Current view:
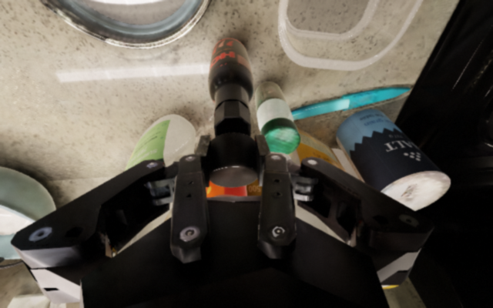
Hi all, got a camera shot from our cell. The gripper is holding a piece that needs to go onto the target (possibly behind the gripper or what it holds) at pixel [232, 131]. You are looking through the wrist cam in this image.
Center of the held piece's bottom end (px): (232, 146)
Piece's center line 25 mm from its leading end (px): (233, 177)
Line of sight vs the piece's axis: 56 degrees
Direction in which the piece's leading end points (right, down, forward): [-0.05, -0.84, 0.53]
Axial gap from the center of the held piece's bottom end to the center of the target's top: 11.1 mm
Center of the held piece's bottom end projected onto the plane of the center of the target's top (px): (232, 137)

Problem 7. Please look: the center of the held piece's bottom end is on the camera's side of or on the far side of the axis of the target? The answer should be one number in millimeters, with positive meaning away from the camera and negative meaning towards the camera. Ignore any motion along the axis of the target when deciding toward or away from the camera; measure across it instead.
5.4

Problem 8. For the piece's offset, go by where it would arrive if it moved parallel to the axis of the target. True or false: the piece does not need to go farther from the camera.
True

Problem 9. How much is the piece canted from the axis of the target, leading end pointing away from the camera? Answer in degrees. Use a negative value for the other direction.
-15
